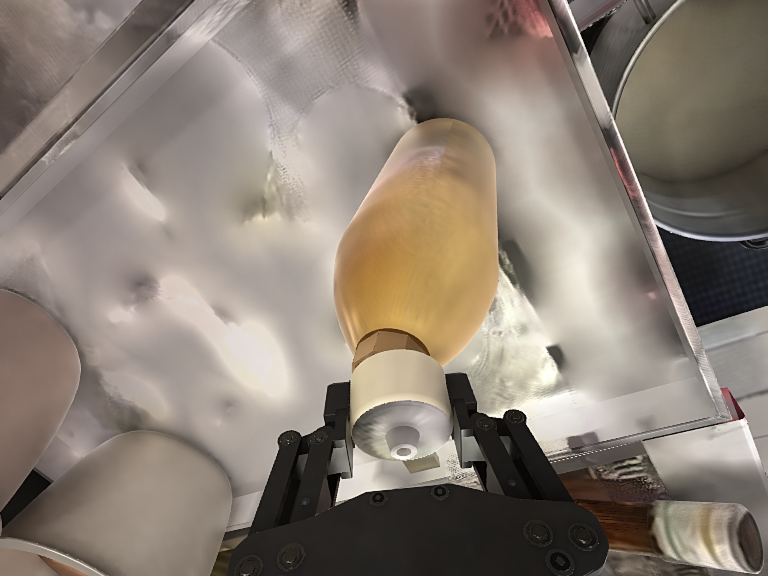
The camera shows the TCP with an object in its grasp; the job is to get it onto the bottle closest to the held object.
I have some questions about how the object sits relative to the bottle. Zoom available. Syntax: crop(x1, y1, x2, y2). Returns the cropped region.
crop(320, 310, 510, 500)
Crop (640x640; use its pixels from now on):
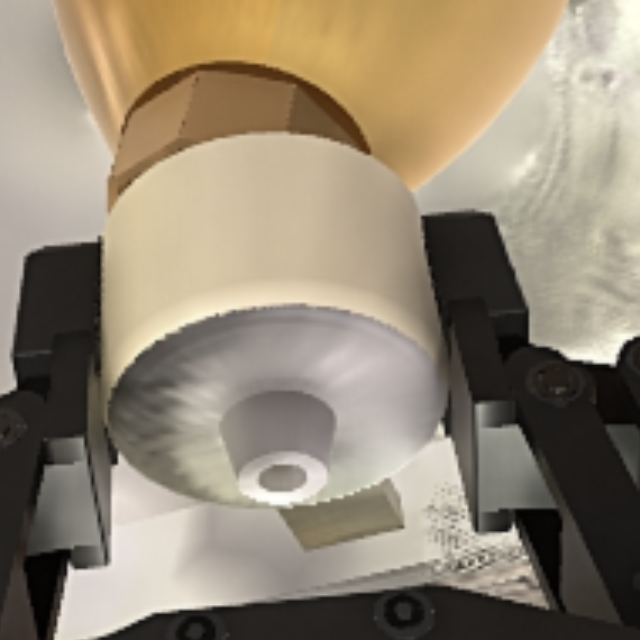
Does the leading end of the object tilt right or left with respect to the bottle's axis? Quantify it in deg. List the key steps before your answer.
Leading end at [261, 239]
30 mm back along its center line: [280, 470]
If it were straight, that would be at [215, 452]
The difference has a component of 68.2 px right
At about 10.15 px/mm, that's 68.2 / 10.15 = 6.7 mm
Its tail end leans asin(6.7 / 30) = 13° that way, so its leading end points left
So: 13° left
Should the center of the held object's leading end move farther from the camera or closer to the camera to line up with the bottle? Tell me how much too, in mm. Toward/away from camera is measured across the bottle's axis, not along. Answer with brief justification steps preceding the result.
Leading end at [261, 239], bottle at [225, 237]
Gap along the axis ≈ 5.8 mm
Pushed straight on, it lands at [269, 204]
Its miss has a component of 42.1 px closer to the camera
Scale that way ≈ 6.1 px/mm
Offset = 42.1 / 6.1 = 6.9 mm
So: 6.9 mm farther
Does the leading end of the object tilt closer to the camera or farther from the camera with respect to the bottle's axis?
Closer
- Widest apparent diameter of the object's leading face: 321 px
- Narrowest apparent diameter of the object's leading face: 217 px
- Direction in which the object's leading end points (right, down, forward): [-0.04, -0.60, 0.80]
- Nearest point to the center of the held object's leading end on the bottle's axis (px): [216, 272]
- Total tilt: 13°
